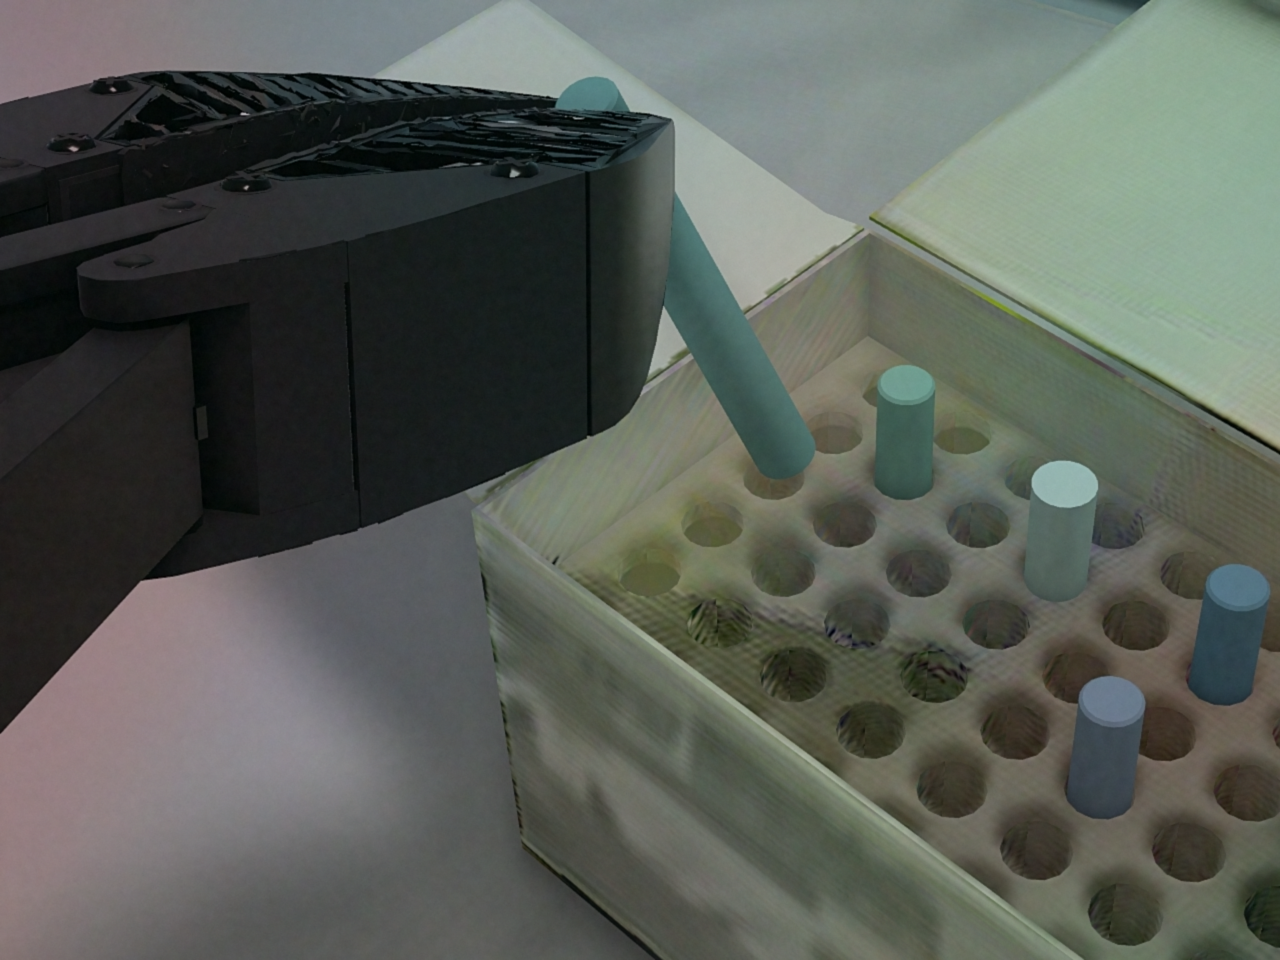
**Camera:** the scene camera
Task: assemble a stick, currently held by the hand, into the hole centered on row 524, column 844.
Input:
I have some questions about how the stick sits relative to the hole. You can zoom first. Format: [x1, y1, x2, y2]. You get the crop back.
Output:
[570, 170, 990, 590]
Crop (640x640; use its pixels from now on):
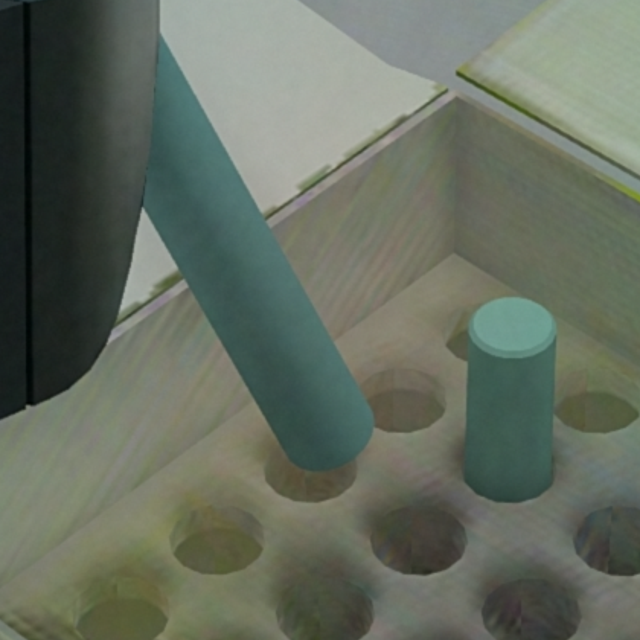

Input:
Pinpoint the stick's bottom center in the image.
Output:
(328, 431)

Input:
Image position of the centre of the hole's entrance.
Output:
(418, 540)

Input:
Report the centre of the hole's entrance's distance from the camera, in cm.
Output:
33.8 cm

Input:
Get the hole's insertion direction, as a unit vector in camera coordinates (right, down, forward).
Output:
[0.06, 0.70, 0.71]

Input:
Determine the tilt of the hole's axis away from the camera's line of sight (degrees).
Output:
43

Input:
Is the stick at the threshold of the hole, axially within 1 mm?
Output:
No

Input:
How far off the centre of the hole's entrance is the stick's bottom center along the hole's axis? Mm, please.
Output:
15.2 mm

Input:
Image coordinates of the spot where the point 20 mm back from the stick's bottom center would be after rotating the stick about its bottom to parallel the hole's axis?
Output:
(325, 264)

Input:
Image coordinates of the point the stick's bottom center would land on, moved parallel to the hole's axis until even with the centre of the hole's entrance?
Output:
(330, 549)

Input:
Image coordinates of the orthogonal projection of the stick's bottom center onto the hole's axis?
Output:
(419, 422)

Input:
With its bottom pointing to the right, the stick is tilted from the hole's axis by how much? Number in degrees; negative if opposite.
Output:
18

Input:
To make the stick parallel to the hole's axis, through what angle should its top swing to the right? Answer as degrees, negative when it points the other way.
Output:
18

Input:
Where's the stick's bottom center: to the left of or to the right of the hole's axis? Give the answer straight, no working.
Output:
Left

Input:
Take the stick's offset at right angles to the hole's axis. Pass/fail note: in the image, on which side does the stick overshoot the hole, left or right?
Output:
Left

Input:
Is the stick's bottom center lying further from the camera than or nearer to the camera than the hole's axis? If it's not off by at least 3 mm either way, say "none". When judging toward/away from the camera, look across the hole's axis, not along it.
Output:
none

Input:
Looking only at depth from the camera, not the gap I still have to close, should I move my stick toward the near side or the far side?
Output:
Toward the far side.

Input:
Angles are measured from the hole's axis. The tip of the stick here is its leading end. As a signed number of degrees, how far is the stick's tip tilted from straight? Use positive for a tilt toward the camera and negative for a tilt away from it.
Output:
-8°

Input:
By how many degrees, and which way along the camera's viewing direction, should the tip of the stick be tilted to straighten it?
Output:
8° toward the camera
